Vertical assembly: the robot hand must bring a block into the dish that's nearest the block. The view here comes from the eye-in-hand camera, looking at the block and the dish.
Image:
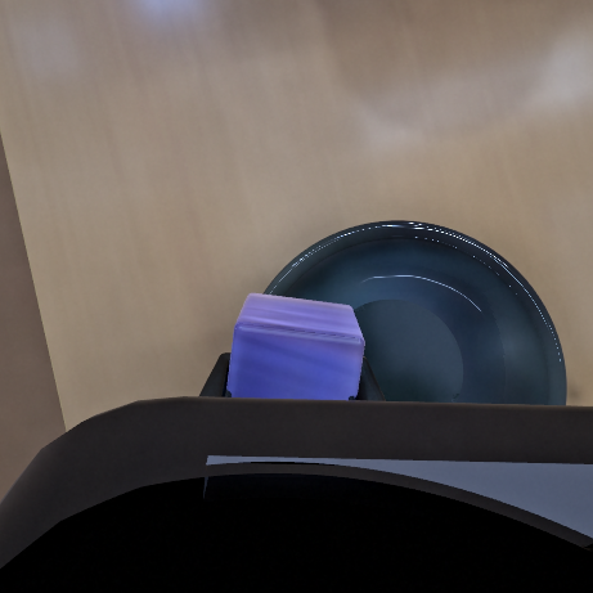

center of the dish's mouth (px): [399, 386]
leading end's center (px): [292, 356]
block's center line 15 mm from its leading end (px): [291, 379]
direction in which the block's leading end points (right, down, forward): [-0.01, -0.11, 0.99]
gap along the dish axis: 12.3 mm
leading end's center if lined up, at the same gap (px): [407, 398]
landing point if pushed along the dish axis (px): [294, 347]
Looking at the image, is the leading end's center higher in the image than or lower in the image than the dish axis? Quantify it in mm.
10.6 mm higher
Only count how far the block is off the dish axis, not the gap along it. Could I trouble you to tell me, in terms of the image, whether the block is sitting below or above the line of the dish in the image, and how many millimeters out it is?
Above, 10.6 mm
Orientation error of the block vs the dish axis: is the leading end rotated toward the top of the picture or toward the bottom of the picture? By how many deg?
8° up
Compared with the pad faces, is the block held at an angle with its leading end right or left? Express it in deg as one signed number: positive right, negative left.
0
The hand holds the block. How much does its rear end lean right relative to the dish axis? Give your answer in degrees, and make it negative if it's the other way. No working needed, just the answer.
1
